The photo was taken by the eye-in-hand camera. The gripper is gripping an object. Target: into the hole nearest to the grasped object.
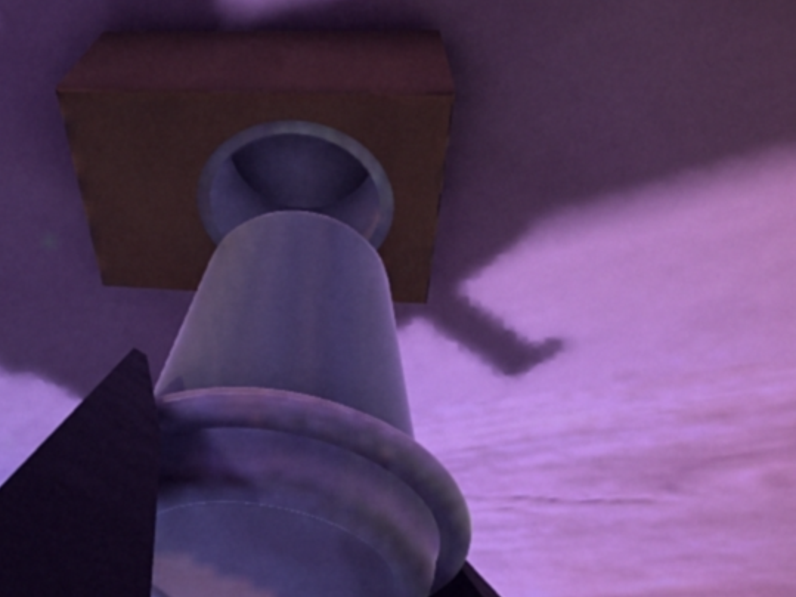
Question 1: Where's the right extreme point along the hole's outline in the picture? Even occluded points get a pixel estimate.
[378, 218]
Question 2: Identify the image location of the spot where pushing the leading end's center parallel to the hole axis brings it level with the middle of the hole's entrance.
[310, 169]
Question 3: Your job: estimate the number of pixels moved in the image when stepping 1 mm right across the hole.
5.5
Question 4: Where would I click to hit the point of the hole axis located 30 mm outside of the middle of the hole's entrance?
[276, 325]
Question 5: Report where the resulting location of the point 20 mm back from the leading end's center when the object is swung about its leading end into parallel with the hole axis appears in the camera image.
[284, 387]
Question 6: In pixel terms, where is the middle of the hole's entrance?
[293, 207]
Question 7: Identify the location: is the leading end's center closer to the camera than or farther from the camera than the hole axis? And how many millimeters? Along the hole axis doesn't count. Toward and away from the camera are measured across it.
8.7 mm closer
